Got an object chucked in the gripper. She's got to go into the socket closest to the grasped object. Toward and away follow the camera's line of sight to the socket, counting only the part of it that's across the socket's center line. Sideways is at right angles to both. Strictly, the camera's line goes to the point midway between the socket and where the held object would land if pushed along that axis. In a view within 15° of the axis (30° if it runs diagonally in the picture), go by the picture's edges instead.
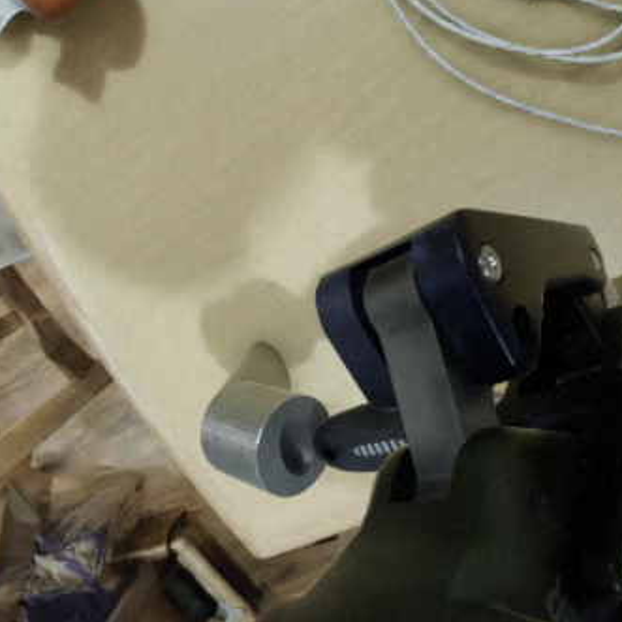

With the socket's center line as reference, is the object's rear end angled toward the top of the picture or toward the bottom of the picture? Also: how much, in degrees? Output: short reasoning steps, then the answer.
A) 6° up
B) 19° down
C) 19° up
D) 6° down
Leading end at (315, 449)
30 mm back along its center line: (368, 439)
If it were straight, that would be at (371, 465)
The difference has a component of 24.9 px toward the top of the picture
At about 2.5 px/mm, that's 24.9 / 2.5 = 10.0 mm
Its rear end leans asin(10.0 / 30) = 19° that way, so its leading end points toward the bottom of the picture
Answer: C

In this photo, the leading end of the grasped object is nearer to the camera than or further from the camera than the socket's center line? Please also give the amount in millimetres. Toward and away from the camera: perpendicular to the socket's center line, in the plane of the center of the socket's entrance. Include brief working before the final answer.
Leading end at (315, 449), socket at (297, 447)
Gap along the axis ≈ 2.1 mm
Pushed straight in, it lands at (312, 448)
Its miss has a component of 14.7 px further from the camera
Scale that way ≈ 1.58 px/mm
Offset = 14.7 / 1.58 = 9.3 mm
Answer: Further, 9.3 mm

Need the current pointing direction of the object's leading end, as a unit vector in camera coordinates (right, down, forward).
[-0.69, 0.39, 0.60]

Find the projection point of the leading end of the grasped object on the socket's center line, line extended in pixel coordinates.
(300, 448)
